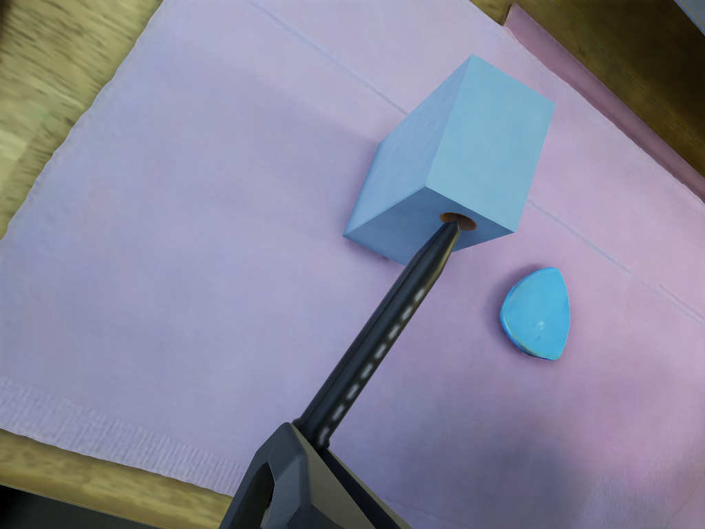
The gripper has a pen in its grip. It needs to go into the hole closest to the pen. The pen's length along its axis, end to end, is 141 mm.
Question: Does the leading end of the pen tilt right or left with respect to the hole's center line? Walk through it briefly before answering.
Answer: Leading end at [457, 220]
50 mm back along its center line: [365, 354]
If it were straight, that would be at [405, 373]
The difference has a component of 44.3 px left
At about 3.42 px/mm, that's 44.3 / 3.42 = 13.0 mm
Its rear end leans asin(13.0 / 50) = 15° that way, so its leading end points right
So: Right
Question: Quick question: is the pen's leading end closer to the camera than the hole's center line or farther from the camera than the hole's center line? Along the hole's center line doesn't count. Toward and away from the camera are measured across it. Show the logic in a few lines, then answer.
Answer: Leading end at [457, 220], hole at [458, 221]
Gap along the axis ≈ 2.3 mm
Pushed straight in, it lands at [459, 214]
Its miss has a component of 7.2 px closer to the camera
Scale that way ≈ 1.22 px/mm
Offset = 7.2 / 1.22 = 5.9 mm
So: Closer
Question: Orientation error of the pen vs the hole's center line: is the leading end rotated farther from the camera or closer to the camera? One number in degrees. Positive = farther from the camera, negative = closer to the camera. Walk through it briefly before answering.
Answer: If it were straight, the pen would be seen about 68° from end-on
It's seen about 73° from end-on
Its rear end leans 73 - 68 = 5° farther from the camera, so its leading end points closer to the camera
So: -5
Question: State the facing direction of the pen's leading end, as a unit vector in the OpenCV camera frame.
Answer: [0.57, -0.81, 0.13]
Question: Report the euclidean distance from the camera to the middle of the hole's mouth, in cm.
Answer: 17.8 cm
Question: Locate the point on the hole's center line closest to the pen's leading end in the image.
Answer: [455, 227]
